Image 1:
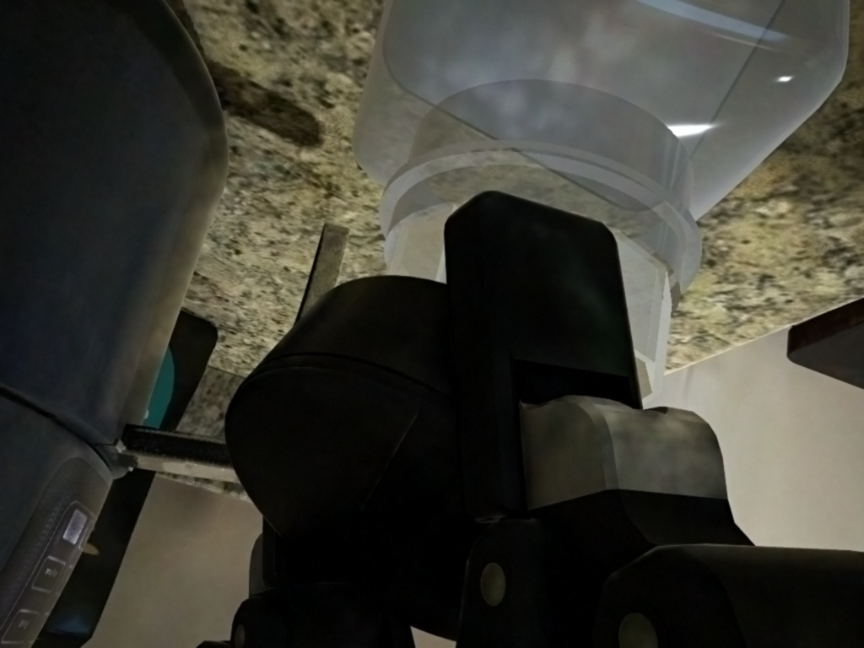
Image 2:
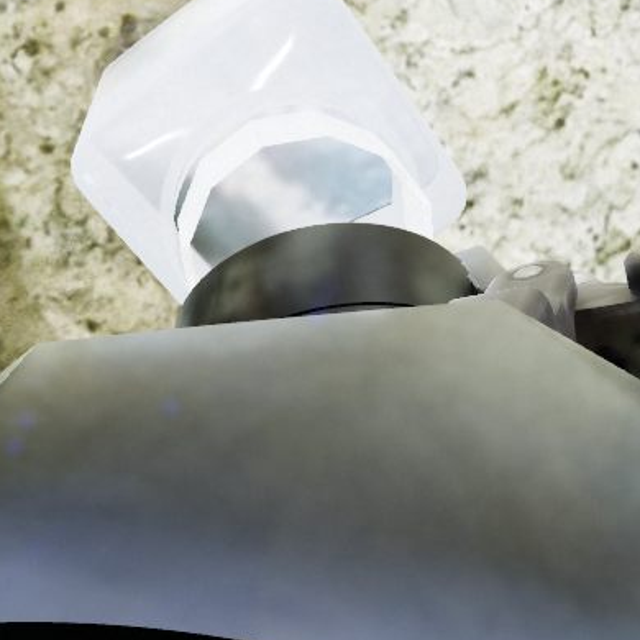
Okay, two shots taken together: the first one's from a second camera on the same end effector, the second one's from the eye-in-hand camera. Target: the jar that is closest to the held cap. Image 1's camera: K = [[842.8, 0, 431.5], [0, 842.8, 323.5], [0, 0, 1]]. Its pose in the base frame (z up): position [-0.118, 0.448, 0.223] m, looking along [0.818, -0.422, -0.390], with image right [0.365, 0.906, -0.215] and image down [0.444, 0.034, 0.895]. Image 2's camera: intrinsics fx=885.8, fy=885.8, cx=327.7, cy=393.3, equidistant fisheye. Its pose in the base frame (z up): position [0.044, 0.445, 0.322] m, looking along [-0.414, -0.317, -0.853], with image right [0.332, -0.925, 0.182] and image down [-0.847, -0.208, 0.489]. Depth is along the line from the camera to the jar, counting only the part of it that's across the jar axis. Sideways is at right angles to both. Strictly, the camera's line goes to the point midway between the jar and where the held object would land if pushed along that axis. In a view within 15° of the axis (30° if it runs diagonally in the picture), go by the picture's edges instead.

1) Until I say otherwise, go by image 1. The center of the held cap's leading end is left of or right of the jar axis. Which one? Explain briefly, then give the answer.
Leading end at [454, 419], jar at [511, 367]
Gap along the axis ≈ 12.4 mm
Pushed straight on, it lands at [471, 342]
Its miss has a component of 44.4 px left
Scale that way ≈ 6.43 px/mm
Offset = 44.4 / 6.43 = 6.9 mm
Answer: Left
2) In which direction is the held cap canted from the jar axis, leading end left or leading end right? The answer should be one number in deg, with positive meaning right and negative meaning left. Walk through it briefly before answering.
Leading end at [454, 419]
20 mm back along its center line: [388, 524]
If it were straight, that would be at [425, 555]
The difference has a component of 40.3 px left
At about 7.41 px/mm, that's 40.3 / 7.41 = 5.4 mm
Its rear end leans asin(5.4 / 20) = 16° that way, so its leading end points right
Answer: 16
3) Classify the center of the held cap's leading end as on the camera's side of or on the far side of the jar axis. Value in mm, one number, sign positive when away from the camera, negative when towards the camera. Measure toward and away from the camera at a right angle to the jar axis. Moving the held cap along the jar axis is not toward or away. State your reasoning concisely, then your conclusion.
Image 1: leading end at [454, 419], jar at [511, 367]
Image 2: leading end at [327, 330], jar at [311, 254]
Let g be the gap along the axis, d the offset away from image 1's camera, and s the offset to the right in image 1
s ≈ -6.9 mm
In image 1 it looks 9.1 mm out along the axis: 0.93 g + 0.36 d + 0.01 s = 9.1
In image 2 it looks -3.0 mm across the axis (right is positive): 0.91 d - 0.42 s = -3.0
Solving: g = 12.4 mm, d = -6.5 mm
Answer: -6.5
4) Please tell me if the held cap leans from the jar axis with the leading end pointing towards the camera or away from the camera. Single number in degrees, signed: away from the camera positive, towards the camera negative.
20
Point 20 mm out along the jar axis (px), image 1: [488, 489]
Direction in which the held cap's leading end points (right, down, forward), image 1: [0.46, -0.62, 0.64]
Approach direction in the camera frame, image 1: [0.22, -0.90, 0.39]
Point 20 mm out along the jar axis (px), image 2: [331, 298]
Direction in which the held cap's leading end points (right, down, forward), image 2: [-0.14, -0.82, 0.56]
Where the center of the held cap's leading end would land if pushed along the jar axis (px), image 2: [315, 302]
